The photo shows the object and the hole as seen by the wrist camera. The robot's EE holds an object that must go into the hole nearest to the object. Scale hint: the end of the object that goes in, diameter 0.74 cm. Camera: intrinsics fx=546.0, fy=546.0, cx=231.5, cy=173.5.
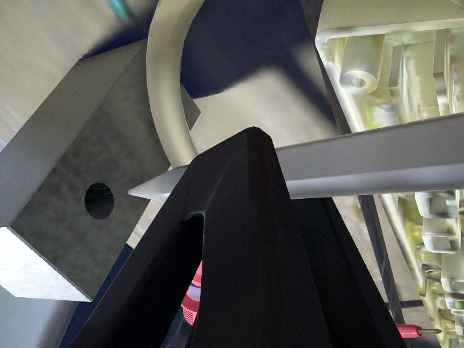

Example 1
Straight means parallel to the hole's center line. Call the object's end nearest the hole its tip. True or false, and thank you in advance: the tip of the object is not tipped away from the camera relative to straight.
False
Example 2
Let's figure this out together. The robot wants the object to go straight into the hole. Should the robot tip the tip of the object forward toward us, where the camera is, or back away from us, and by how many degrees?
Forward toward us, 14 degrees.
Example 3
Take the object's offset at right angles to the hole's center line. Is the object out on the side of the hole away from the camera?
No
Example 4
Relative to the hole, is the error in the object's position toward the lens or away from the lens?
Toward the lens
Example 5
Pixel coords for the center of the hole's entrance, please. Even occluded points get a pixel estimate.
x=99, y=201
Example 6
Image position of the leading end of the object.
x=129, y=192
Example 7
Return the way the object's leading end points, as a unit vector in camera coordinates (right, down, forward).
[-0.63, 0.09, 0.77]
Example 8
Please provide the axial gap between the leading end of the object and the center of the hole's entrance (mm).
13.3
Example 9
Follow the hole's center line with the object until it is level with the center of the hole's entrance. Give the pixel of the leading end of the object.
x=89, y=196
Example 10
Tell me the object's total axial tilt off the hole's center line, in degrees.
14
